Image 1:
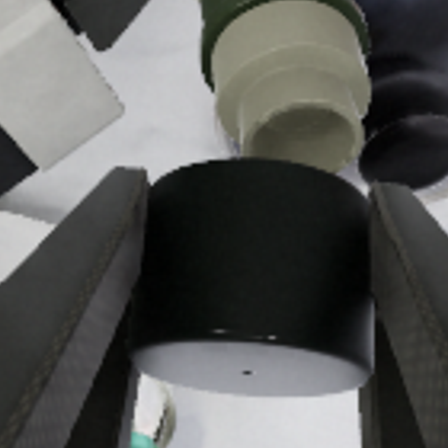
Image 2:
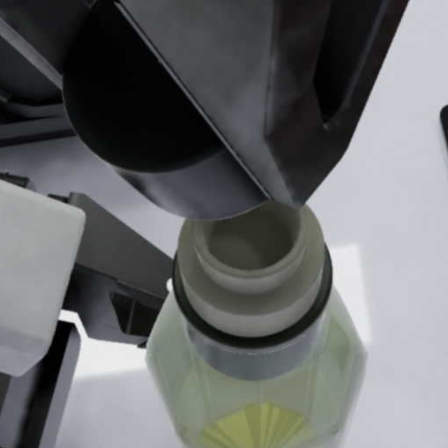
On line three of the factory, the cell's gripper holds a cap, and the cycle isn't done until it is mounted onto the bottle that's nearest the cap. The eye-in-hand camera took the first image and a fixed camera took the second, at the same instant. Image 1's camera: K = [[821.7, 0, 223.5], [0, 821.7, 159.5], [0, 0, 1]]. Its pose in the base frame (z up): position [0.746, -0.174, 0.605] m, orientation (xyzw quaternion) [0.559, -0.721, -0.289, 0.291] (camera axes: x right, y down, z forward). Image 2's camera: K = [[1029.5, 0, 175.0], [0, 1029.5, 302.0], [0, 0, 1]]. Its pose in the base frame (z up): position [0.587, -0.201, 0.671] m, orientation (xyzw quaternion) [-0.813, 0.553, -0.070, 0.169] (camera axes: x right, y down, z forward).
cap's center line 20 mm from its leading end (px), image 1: (248, 356)
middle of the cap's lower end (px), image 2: (217, 124)
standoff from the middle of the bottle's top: 15.4 mm
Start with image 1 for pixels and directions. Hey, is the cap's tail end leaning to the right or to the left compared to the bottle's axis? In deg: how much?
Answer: left, 12 deg
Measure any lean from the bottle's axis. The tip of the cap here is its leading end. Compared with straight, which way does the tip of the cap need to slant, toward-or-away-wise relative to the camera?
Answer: Away from the camera
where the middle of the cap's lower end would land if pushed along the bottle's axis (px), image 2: (220, 172)
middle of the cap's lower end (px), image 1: (258, 208)
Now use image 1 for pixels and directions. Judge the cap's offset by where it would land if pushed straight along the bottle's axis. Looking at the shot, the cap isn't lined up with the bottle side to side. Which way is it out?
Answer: Left
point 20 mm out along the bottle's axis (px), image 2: (249, 163)
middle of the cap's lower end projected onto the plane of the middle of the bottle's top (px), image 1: (245, 126)
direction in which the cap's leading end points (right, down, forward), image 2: [0.35, 0.22, 0.91]
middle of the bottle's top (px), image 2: (250, 223)
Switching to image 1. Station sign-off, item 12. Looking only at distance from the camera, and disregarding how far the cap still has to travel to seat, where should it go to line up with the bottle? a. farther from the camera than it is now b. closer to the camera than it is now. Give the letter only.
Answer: a
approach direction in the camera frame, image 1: [-0.10, -0.74, 0.66]
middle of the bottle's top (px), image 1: (303, 146)
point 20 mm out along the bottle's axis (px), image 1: (327, 253)
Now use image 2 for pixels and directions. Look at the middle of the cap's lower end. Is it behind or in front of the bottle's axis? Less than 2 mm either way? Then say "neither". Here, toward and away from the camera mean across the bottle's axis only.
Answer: behind
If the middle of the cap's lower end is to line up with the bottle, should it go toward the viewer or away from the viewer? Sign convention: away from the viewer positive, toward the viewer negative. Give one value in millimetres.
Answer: -9.3
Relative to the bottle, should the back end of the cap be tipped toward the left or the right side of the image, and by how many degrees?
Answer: Toward the right side, 17 degrees
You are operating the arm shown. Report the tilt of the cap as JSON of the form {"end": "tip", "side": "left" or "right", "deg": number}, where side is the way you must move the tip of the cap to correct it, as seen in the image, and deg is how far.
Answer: {"end": "tip", "side": "left", "deg": 17}
